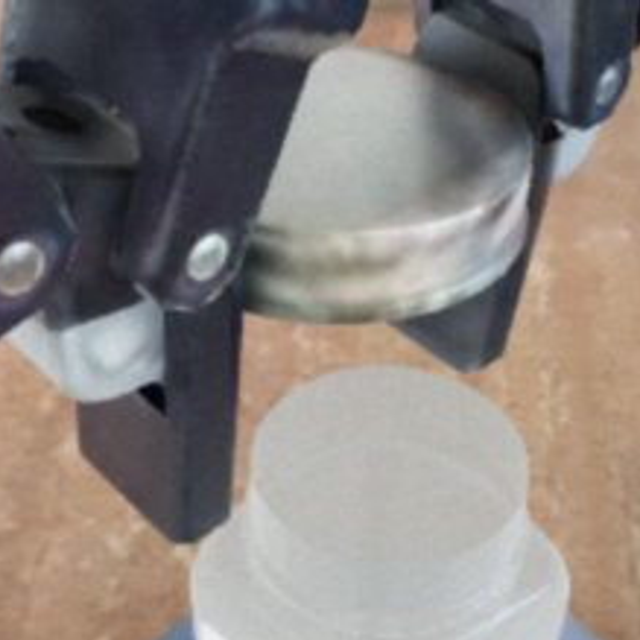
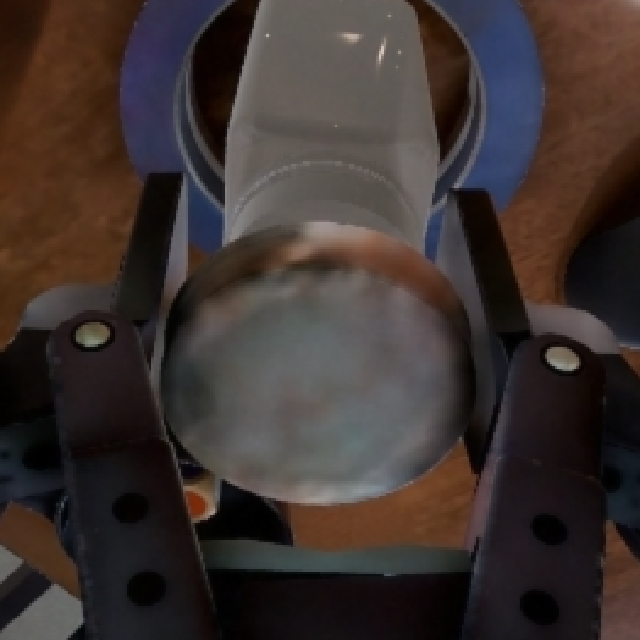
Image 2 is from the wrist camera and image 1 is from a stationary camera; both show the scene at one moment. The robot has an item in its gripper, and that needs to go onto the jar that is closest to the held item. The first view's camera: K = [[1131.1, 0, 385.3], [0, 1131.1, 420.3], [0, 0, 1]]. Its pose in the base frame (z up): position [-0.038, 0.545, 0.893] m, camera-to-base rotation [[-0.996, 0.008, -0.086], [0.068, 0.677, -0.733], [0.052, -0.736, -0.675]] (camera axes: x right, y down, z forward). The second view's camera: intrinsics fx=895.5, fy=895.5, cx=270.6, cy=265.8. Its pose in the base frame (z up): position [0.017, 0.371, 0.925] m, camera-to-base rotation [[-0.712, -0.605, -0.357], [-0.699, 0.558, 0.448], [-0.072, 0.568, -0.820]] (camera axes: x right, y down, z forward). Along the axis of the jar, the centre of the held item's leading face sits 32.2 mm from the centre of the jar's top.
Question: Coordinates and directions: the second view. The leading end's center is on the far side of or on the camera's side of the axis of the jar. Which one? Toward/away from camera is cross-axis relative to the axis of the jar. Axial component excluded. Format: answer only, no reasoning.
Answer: camera's side

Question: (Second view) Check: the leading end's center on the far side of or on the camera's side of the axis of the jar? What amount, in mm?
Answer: camera's side, 11 mm

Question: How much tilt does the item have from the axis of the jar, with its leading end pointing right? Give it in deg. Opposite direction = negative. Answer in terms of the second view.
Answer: -1
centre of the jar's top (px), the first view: (391, 455)
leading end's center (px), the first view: (331, 210)
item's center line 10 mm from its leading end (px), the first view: (333, 130)
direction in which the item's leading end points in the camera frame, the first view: [-0.05, 0.75, 0.66]
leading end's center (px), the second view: (316, 350)
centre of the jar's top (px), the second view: (322, 285)
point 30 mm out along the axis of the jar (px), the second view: (317, 396)
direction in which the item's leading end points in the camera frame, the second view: [0.06, -0.56, 0.83]
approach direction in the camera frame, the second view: [0.07, -0.57, 0.82]
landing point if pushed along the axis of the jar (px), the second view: (322, 234)
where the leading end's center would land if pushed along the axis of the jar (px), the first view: (326, 415)
